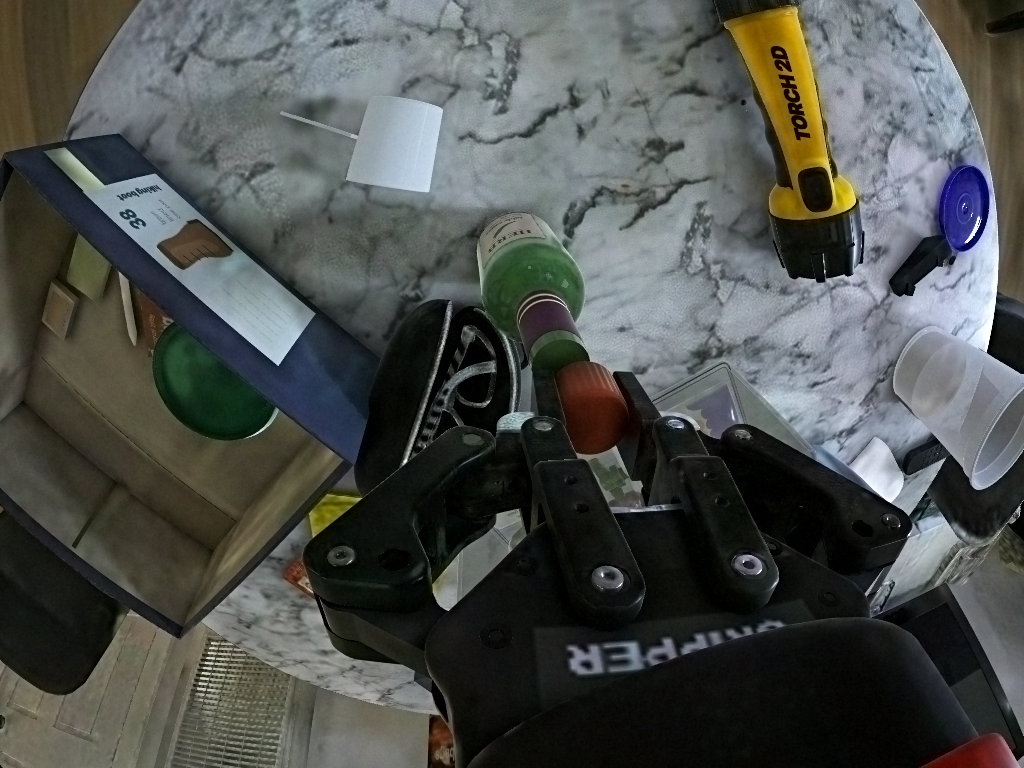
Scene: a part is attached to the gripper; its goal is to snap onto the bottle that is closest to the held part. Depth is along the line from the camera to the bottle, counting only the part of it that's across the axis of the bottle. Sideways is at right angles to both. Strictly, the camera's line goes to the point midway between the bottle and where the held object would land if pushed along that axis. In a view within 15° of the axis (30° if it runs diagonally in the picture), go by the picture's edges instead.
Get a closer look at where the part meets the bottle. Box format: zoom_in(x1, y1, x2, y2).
zoom_in(490, 310, 650, 470)
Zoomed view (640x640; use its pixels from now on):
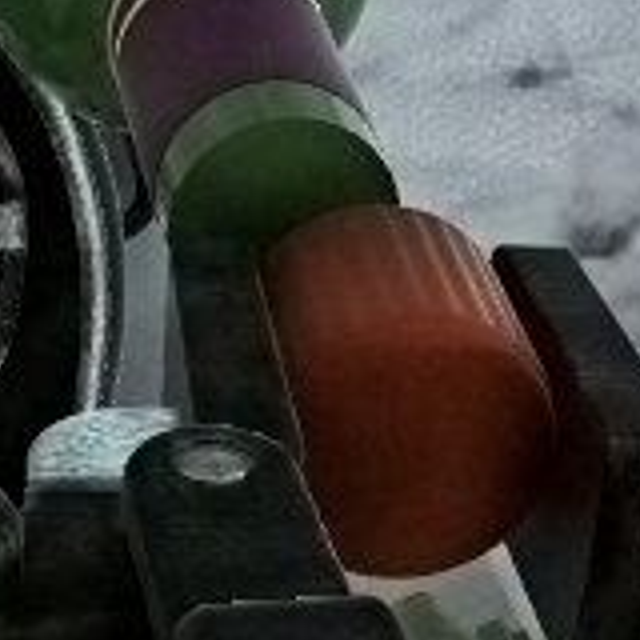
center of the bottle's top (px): (284, 226)
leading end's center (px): (368, 330)
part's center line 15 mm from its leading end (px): (398, 415)
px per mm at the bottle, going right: 11.6
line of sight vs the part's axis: 28°
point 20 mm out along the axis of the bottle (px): (328, 346)
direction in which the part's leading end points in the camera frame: [-0.03, -0.43, 0.90]
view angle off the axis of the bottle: 30°
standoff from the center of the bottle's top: 6 mm
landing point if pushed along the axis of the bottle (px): (355, 297)
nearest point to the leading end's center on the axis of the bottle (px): (296, 257)
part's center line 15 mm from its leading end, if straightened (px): (407, 427)
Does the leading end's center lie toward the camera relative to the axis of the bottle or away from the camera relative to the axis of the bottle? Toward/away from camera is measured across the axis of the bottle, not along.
away
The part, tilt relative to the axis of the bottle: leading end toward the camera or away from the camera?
away
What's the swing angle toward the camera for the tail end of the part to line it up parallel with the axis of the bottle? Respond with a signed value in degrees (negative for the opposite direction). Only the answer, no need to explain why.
-5
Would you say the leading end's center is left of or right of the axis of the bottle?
right
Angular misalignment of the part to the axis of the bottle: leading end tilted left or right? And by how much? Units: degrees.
1° right
